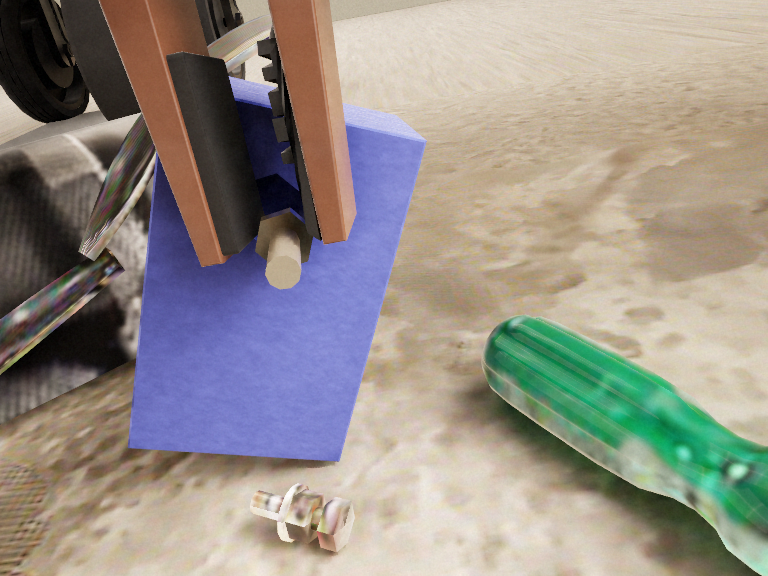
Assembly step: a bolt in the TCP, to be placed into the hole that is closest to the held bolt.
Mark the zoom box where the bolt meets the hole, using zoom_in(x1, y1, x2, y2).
zoom_in(170, 100, 410, 340)
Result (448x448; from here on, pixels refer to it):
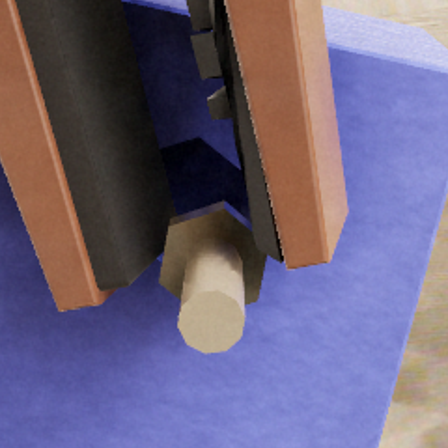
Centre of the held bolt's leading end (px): (214, 254)
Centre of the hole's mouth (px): (186, 206)
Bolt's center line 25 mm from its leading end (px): (211, 319)
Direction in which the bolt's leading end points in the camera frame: [-0.15, -0.31, 0.94]
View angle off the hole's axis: 18°
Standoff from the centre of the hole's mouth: 19.7 mm
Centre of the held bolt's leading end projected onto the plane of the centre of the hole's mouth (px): (208, 200)
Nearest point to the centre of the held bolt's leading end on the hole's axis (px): (189, 261)

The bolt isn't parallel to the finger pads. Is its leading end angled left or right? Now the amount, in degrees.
Left, 10°

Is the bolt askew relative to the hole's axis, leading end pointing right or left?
Right

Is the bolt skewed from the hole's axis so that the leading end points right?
Yes

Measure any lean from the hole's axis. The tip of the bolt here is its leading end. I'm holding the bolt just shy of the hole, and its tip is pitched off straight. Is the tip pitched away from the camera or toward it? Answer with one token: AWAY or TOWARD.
AWAY

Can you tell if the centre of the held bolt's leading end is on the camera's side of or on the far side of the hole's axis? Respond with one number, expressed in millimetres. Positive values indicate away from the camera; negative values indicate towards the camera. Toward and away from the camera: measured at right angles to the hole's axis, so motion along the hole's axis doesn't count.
-0.6
